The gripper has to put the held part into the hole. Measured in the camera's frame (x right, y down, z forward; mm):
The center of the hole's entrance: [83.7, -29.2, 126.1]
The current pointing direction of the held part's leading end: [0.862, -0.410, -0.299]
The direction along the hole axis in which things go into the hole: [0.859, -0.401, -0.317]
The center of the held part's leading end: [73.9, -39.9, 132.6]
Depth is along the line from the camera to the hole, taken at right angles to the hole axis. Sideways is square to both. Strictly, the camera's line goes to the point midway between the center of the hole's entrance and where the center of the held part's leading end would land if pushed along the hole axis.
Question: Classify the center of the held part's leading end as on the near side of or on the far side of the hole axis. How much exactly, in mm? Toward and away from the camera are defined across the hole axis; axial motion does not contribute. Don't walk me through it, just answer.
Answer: Far side, 4.6 mm
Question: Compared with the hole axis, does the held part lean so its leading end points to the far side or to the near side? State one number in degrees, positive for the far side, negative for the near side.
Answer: +1
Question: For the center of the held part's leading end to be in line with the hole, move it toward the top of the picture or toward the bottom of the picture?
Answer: Down
